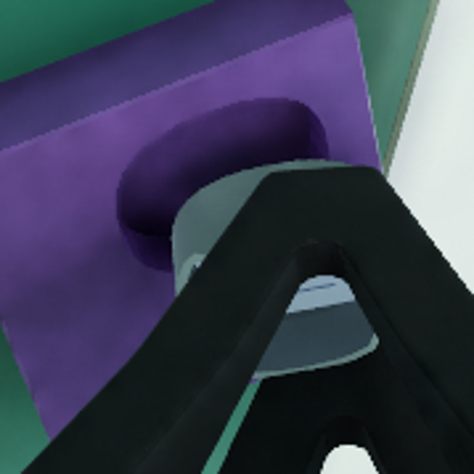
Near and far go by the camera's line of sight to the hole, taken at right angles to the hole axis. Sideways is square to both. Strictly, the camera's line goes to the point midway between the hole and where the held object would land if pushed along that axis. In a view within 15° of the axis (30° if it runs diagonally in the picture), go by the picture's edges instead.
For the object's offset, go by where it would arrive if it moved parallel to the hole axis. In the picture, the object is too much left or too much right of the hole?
Too much right

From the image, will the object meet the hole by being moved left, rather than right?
Yes

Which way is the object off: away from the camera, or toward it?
away

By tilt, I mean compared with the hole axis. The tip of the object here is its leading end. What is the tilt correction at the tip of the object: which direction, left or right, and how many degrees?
Left, 14°
